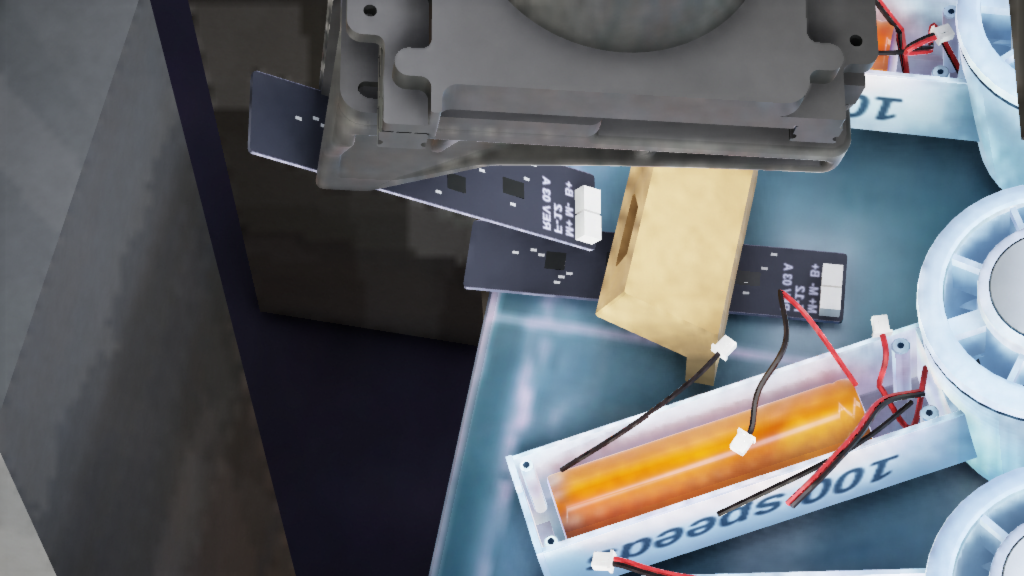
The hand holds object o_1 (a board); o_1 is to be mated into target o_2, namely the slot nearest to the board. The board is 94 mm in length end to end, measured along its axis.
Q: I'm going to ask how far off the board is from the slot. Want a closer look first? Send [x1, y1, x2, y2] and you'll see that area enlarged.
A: [400, 60, 690, 350]
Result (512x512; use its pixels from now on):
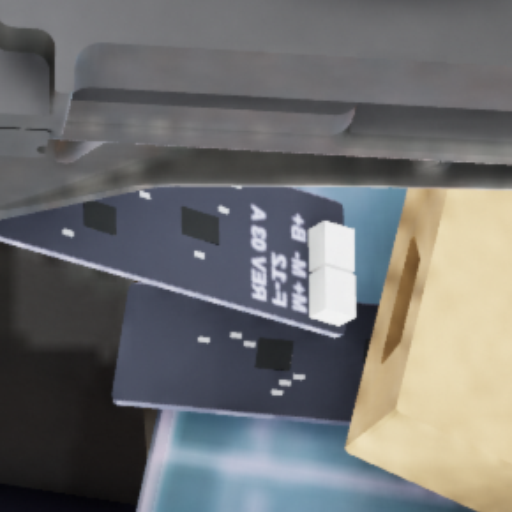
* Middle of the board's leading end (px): (350, 266)
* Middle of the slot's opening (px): (404, 294)
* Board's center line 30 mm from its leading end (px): (168, 211)
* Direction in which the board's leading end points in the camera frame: [0.81, 0.22, 0.54]
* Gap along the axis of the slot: 8 mm
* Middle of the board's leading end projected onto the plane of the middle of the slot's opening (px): (400, 289)
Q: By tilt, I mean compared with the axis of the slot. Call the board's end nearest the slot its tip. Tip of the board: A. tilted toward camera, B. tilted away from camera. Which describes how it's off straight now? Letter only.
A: B
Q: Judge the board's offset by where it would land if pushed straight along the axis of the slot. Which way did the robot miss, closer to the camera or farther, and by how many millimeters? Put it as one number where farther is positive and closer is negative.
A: +2 mm
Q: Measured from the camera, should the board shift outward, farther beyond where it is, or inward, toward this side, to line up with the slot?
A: Inward
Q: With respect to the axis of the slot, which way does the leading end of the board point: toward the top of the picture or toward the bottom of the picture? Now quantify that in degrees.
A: Up, 7 deg
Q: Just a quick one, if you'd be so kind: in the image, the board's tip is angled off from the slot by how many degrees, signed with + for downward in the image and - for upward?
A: -7°
